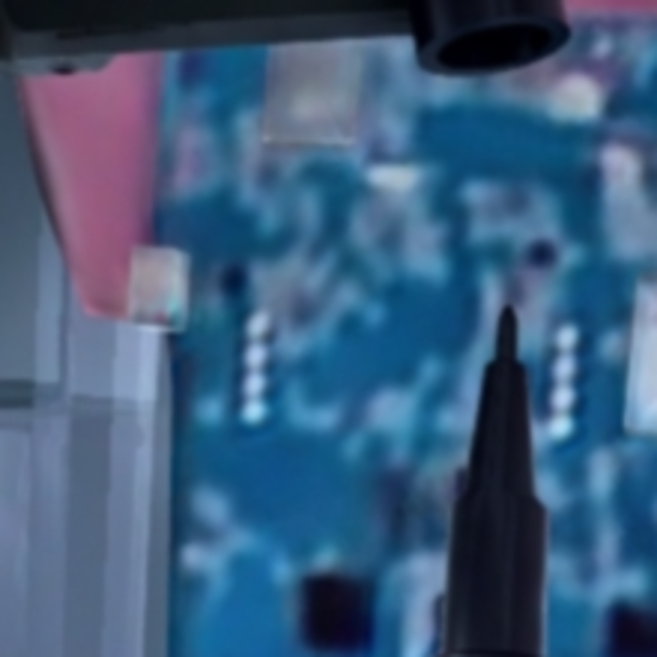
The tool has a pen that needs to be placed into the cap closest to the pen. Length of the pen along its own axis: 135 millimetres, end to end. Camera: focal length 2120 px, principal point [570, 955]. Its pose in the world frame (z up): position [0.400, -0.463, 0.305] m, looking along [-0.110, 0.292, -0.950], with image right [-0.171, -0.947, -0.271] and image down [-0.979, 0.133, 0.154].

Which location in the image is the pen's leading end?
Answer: [508, 306]
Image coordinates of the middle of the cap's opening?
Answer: [493, 46]
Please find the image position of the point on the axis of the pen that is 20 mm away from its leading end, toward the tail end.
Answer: [495, 576]
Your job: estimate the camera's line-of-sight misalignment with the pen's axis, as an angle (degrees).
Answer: 74 deg
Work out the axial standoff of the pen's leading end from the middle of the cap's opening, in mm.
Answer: 15.7 mm
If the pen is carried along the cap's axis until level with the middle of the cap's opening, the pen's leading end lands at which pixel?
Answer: [473, 91]
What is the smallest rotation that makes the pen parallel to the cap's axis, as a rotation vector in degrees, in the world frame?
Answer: [0, -7, 11]
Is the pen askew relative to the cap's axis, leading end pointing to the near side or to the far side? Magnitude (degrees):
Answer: Far side, 4 deg
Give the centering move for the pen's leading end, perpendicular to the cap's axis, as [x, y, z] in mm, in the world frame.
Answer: [0.3, -4.2, 7.8]
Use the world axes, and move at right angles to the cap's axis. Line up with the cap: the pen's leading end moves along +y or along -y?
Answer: -y
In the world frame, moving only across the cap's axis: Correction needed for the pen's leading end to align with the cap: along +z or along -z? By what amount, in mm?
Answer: +z, 7.8 mm
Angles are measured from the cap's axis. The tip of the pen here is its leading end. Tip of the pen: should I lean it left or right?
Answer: Left.
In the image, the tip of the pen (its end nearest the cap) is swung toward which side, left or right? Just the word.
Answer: right
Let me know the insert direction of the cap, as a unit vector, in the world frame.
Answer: [1.00, 0.00, -0.03]
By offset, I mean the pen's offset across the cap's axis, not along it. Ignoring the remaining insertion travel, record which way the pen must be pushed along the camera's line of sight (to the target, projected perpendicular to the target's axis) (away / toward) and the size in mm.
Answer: Toward, 8.7 mm
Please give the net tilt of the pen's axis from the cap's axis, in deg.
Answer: 13 deg
